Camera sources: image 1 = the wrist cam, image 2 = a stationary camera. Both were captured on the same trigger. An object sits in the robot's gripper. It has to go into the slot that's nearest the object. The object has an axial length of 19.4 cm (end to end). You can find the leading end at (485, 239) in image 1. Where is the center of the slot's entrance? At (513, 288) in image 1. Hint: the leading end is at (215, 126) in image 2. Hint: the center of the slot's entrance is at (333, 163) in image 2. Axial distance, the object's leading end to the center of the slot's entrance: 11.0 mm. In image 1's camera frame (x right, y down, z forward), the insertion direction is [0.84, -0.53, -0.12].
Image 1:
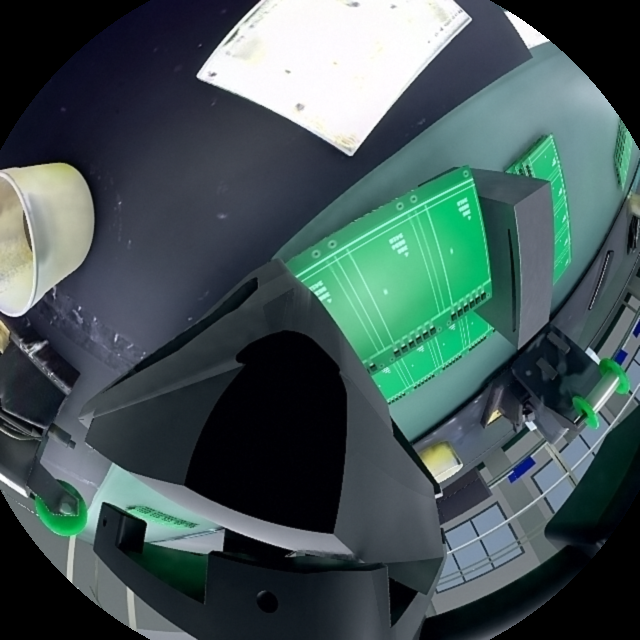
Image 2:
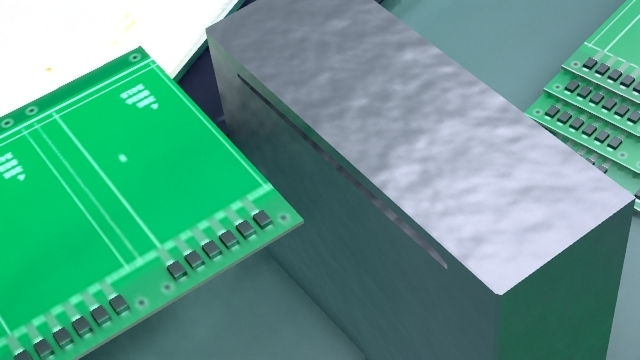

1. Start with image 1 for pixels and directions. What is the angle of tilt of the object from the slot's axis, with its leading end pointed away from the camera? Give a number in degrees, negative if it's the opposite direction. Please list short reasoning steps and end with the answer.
If it were straight, the object would be seen about 55° from end-on
It's seen about 54° from end-on
Its tail end leans 55 - 54 = 1° closer to the camera, so its leading end points farther from the camera
Final answer: 1
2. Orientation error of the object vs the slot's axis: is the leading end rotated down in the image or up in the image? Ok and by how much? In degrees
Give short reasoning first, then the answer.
Leading end at (485, 239)
50 mm back along its center line: (411, 285)
If it were straight, that would be at (412, 288)
The difference has a component of 2.2 px up in the image
At about 2.13 px/mm, that's 2.2 / 2.13 = 1.0 mm
Its tail end leans asin(1.0 / 50) = 1° that way, so its leading end points down in the image
Final answer: Down, 1°
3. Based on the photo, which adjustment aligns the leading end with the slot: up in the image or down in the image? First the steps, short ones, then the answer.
Leading end at (485, 239), slot at (513, 288)
Gap along the axis ≈ 11.0 mm
Pushed straight in, it lands at (497, 230)
Its miss has a component of 55.4 px up in the image
Scale that way ≈ 1.77 px/mm
Offset = 55.4 / 1.77 = 31.3 mm
Final answer: Down
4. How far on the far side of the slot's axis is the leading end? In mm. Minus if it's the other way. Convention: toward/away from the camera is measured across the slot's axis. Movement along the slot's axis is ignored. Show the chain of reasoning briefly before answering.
Image 1: leading end at (485, 239), slot at (513, 288)
Image 2: leading end at (215, 126), slot at (333, 163)
Let g be the gap along the axis, d the offset away from image 1's camera, and s the offset downward in image 1
s ≈ -31.3 mm
In image 1 it looks -4.4 mm out along the axis: 0.83 g + 0.55 d + 0.06 s = -4.4
In image 2 it looks -24.0 mm across the axis (down is positive): 0.99 d + 0.1 s = -24.0
Solving: g = 10.9 mm, d = -21.1 mm
Final answer: -21.1
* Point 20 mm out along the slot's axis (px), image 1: (492, 305)
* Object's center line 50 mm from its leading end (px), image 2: (41, 222)
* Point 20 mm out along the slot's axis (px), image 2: (264, 206)
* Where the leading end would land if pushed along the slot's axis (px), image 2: (250, 106)
